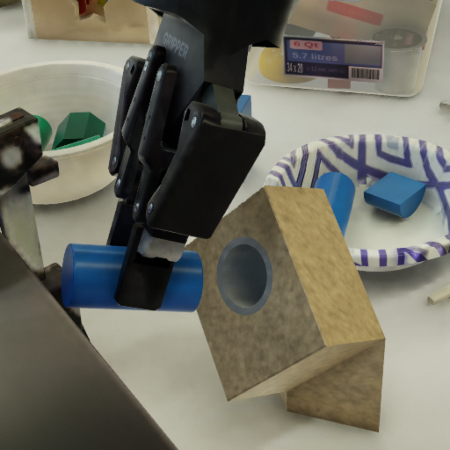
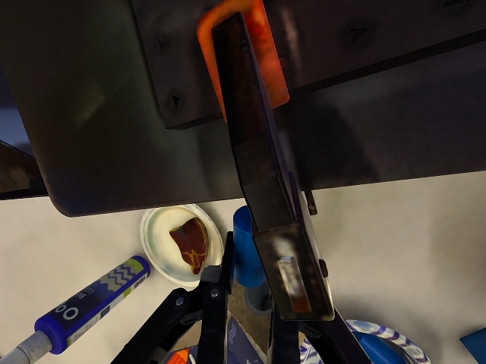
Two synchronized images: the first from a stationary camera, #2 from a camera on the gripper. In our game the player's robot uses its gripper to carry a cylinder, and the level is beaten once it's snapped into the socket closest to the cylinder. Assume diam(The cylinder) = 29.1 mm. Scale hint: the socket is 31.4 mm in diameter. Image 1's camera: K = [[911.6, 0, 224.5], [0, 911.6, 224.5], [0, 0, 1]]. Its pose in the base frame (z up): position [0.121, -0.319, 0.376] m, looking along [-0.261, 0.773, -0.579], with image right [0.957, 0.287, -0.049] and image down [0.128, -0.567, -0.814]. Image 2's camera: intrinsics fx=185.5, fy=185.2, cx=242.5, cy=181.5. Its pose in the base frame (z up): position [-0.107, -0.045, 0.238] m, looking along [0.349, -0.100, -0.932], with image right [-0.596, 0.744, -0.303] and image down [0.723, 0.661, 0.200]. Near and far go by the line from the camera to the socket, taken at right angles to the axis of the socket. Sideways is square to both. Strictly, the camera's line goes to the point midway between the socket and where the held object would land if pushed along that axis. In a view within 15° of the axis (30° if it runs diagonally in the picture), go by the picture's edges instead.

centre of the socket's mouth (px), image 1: (243, 275)
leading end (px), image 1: (193, 281)
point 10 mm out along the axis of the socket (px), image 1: (229, 276)
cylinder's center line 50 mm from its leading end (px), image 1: (89, 276)
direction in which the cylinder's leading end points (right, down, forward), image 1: [0.94, 0.07, 0.35]
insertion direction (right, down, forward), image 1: [0.71, 0.01, 0.70]
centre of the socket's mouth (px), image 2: (263, 291)
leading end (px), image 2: (250, 271)
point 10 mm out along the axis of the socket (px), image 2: (259, 286)
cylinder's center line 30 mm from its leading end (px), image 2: (252, 247)
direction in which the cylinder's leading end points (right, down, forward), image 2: [-0.02, 0.86, 0.52]
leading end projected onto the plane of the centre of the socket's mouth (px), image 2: (263, 289)
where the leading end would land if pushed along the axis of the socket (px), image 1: (242, 279)
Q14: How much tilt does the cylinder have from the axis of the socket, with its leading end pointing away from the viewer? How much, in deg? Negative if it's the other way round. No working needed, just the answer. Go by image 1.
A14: -24
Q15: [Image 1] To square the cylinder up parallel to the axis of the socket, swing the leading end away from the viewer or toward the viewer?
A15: away
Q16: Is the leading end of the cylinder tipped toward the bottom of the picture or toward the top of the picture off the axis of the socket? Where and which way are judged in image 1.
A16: down
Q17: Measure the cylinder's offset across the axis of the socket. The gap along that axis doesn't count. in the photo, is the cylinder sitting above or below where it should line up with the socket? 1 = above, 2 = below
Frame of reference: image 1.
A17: 2
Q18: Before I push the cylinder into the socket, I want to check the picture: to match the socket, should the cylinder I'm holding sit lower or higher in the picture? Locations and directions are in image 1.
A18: higher
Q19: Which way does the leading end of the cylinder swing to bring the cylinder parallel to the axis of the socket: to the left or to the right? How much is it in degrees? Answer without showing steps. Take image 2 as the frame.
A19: right, 22 deg
